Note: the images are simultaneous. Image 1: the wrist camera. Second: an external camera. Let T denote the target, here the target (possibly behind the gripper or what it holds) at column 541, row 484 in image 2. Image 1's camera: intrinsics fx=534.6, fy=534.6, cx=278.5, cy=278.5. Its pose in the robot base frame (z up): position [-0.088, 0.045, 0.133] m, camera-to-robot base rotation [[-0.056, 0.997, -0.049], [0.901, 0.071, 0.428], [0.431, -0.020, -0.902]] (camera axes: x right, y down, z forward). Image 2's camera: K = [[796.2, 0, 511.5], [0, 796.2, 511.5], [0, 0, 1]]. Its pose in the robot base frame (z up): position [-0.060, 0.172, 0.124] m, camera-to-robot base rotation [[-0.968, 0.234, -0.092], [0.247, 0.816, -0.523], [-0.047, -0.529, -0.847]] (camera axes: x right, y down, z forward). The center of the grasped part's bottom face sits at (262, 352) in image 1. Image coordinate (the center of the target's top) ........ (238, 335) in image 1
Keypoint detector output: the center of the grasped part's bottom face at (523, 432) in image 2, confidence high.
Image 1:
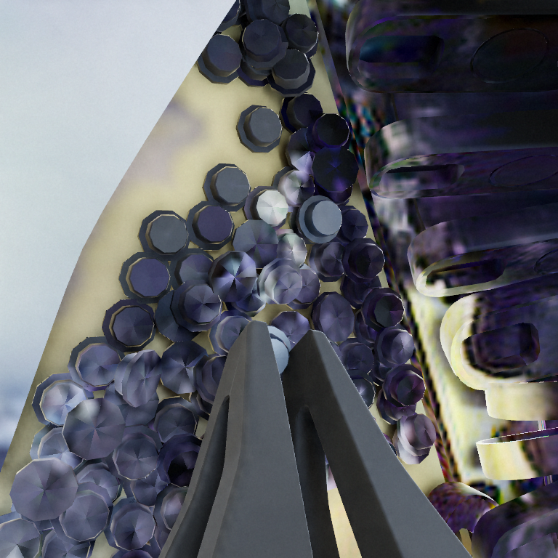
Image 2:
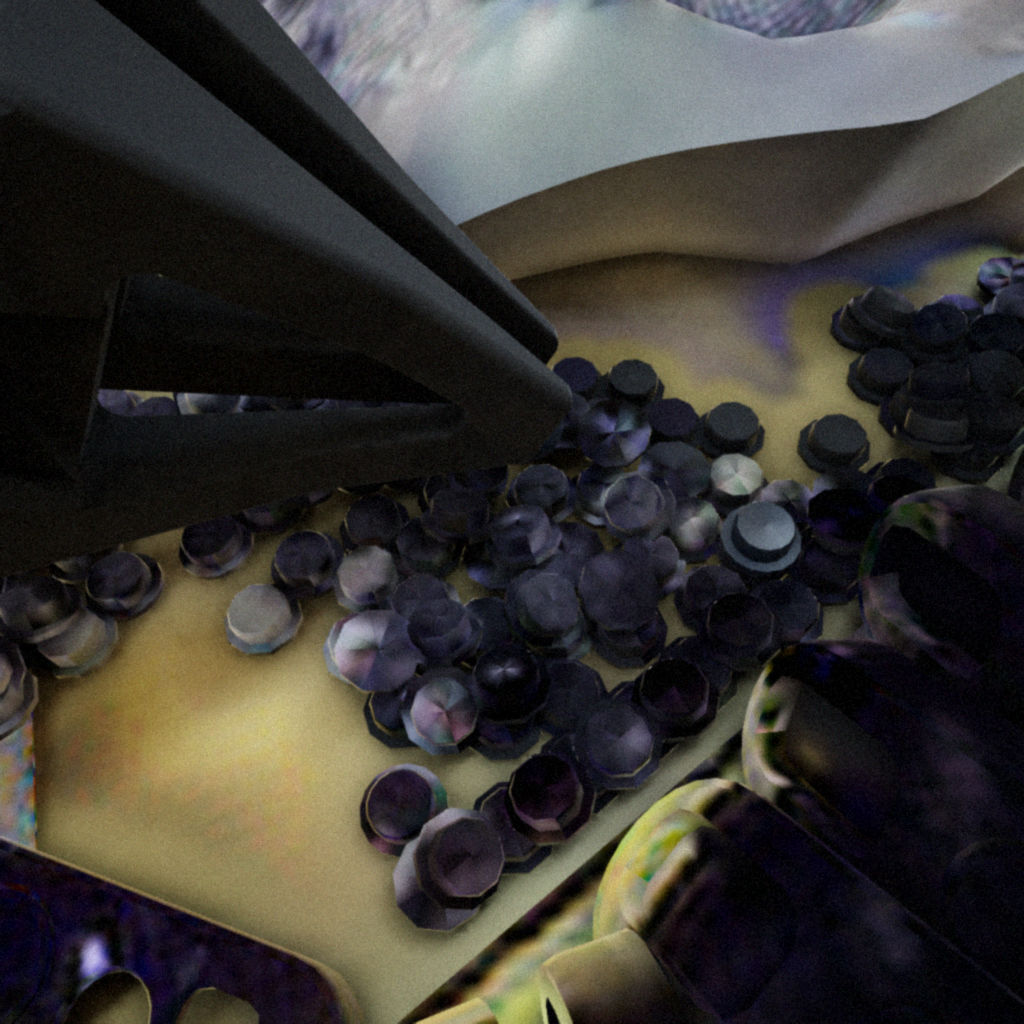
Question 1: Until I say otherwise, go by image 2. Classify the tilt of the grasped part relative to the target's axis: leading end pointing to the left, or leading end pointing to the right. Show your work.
Leading end at (523, 432)
10 mm back along its center line: (508, 390)
If it were straight, that would be at (520, 392)
The difference has a component of 12.4 px to the left
At about 6.62 px/mm, that's 12.4 / 6.62 = 1.9 mm
Its back end leans asin(1.9 / 10) = 11° that way, so its leading end points to the right
Final answer: Right
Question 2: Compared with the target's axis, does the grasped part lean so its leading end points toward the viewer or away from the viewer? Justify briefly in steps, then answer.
Leading end at (523, 432)
10 mm back along its center line: (508, 390)
If it were straight, that would be at (520, 392)
The difference has a component of 3.2 px away from the viewer
At about 5.08 px/mm, that's 3.2 / 5.08 = 0.6 mm
Its back end leans asin(0.6 / 10) = 3° that way, so its leading end points toward the viewer
Final answer: Toward
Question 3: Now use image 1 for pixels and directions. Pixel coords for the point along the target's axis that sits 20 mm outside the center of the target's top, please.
(271, 342)
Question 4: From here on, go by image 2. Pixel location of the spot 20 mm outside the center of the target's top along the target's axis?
(539, 412)
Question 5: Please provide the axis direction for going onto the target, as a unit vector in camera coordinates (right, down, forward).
[0.05, 0.53, 0.85]
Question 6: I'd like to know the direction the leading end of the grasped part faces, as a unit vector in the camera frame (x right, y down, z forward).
[0.24, 0.56, 0.79]
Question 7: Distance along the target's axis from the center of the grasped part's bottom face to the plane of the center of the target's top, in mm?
15.7 mm
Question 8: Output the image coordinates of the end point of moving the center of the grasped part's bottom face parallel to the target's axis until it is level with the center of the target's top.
(526, 486)
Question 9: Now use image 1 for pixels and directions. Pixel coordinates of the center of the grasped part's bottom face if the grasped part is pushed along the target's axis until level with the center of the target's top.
(237, 346)
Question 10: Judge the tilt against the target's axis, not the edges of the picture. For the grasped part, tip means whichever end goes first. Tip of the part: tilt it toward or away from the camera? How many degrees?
Toward, 4°
